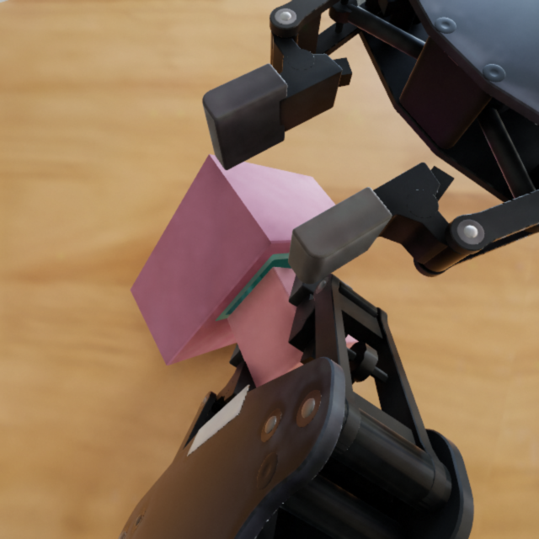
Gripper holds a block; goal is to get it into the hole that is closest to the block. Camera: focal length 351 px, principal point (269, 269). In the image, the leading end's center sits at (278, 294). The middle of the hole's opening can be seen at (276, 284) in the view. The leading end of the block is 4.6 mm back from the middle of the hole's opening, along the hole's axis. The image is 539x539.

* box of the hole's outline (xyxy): [224, 255, 324, 315]
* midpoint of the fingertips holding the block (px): (290, 316)
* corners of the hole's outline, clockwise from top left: (273, 259), (324, 255), (278, 302), (224, 315)
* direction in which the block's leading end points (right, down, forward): [-0.41, -0.77, 0.49]
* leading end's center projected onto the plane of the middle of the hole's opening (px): (272, 284)
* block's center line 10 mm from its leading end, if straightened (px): (293, 316)
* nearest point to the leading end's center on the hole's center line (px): (282, 293)
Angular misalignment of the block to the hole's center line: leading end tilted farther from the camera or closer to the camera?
farther
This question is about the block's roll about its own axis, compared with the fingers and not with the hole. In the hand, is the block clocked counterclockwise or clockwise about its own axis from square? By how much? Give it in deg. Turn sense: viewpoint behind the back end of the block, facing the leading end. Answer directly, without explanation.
clockwise, 1°
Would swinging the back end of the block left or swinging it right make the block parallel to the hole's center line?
right
